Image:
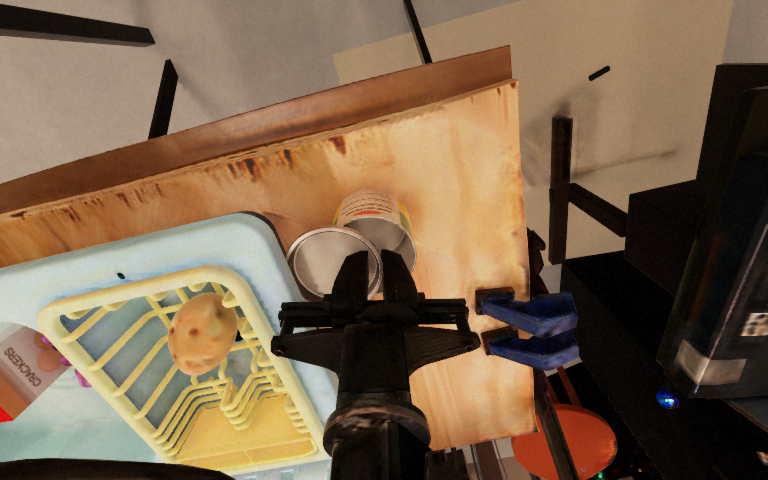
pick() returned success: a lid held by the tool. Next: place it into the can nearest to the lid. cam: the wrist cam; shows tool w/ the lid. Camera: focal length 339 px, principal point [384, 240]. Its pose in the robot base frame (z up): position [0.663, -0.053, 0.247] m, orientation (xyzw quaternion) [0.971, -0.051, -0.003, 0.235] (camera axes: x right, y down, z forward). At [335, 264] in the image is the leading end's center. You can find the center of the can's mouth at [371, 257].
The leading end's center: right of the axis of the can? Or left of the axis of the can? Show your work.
Leading end at [335, 264], can at [371, 257]
Gap along the axis ≈ 4.6 mm
Pushed straight in, it lands at [336, 261]
Its miss has a component of 34.3 px left
Scale that way ≈ 1.52 px/mm
Offset = 34.3 / 1.52 = 22.6 mm
Answer: Left

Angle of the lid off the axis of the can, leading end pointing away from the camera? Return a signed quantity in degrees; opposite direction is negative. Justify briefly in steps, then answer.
If it were straight, the lid would be seen about 32° from end-on
It's seen about 31° from end-on
Its back end leans 32 - 31 = 1° toward the camera, so its leading end points away from the camera
Answer: +1

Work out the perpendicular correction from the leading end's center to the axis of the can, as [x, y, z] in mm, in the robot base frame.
[23.3, 0.0, 0.0]

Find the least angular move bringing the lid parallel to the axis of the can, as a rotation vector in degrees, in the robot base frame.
[1, 0, 0]

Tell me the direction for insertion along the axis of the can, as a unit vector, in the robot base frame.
[0.00, 0.00, -1.00]

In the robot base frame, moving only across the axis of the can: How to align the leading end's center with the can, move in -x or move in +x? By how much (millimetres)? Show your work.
Move right ≈ 22.6 mm, along [0.97, -0.24, 0.00]
Move away from the camera ≈ -5.6 mm, along [-0.24, -0.97, 0.00]
x: 22.6 × 0.97 + -5.6 × -0.24 = 23.3 mm
Answer: +x, 23.3 mm

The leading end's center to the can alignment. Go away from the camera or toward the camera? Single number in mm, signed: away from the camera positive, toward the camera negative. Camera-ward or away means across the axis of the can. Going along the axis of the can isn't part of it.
-5.6

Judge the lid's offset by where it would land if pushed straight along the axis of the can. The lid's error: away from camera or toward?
Away from the camera.
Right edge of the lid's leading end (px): [377, 269]
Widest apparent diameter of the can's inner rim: 87 px
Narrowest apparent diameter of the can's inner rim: 75 px
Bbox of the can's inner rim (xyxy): [327, 217, 414, 293]
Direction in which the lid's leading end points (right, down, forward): [-0.02, -0.44, 0.90]
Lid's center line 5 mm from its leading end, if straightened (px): [334, 268]
